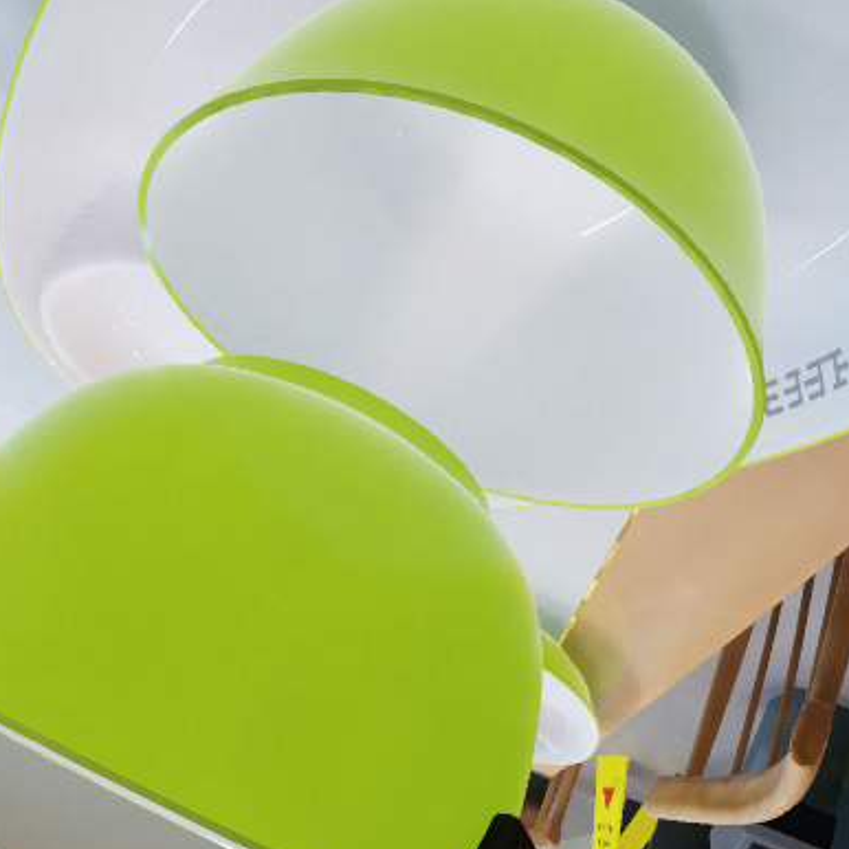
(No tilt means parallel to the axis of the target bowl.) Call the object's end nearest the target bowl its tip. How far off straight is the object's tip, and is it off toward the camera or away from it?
4°, away from the camera
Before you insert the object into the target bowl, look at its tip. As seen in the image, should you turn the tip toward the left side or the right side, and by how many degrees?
The left side, 3 degrees
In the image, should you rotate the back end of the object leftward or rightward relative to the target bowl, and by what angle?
Rightward, 3°
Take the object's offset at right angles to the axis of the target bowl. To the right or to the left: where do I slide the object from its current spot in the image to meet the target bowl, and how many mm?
To the right, 6.3 mm
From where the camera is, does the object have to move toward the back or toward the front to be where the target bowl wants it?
front
